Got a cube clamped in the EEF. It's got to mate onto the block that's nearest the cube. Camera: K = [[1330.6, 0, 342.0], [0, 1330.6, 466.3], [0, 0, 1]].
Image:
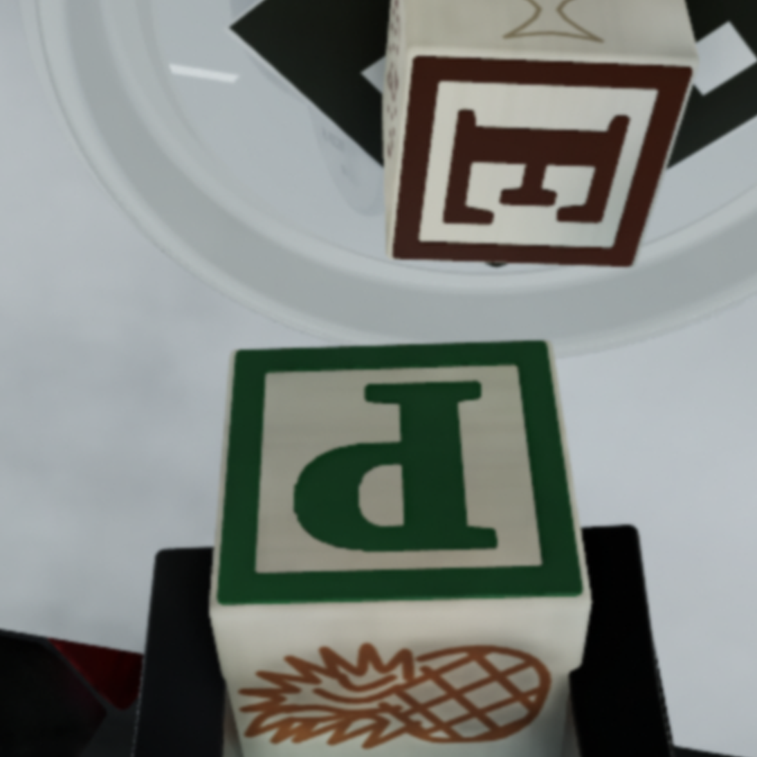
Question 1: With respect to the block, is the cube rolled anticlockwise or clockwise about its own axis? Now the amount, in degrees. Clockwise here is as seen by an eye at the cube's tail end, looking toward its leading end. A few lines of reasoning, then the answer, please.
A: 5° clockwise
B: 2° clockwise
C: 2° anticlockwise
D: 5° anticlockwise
Across its leading end, its midline runs from (244, 452) to (541, 443)
Matched to the block, that would run from (243, 443) to (540, 452)
So it's rolled about 5° anticlockwise
Answer: D
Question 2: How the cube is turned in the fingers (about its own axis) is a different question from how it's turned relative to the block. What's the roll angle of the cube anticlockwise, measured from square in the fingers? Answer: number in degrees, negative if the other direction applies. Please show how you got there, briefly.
Across its leading end, its midline runs from (244, 452) to (541, 443)
Square in the fingers, that would run from (244, 453) to (541, 442)
So it's rolled about 1° clockwise
Answer: -1
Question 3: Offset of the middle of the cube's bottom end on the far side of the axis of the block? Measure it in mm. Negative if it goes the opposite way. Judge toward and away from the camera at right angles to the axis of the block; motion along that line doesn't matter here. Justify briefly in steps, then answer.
Leading end at (392, 447), block at (531, 171)
Gap along the axis ≈ 31.3 mm
Pushed straight on, it lands at (386, 225)
Its miss has a component of 40.9 px further from the camera
Scale that way ≈ 6.75 px/mm
Offset = 40.9 / 6.75 = 6.1 mm
Answer: 6.1
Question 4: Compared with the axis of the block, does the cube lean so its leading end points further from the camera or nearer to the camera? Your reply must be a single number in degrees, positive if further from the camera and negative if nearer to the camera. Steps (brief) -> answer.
Leading end at (392, 447)
20 mm back along its center line: (398, 614)
If it were straight, that would be at (397, 625)
The difference has a component of 10.3 px nearer to the camera
At about 5.55 px/mm, that's 10.3 / 5.55 = 1.9 mm
Its tail end leans asin(1.9 / 20) = 5° that way, so its leading end points further from the camera
Answer: 5
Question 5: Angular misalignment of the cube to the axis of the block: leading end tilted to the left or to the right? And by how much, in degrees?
1° left
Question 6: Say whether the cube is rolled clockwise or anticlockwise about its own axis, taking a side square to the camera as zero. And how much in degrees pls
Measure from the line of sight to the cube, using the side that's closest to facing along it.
0°
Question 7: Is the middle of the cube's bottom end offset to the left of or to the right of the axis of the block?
Left
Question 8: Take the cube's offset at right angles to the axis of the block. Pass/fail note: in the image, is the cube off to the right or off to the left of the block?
Off to the left
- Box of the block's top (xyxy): [384, 50, 704, 273]
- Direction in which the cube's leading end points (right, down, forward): [0.00, -0.75, 0.66]
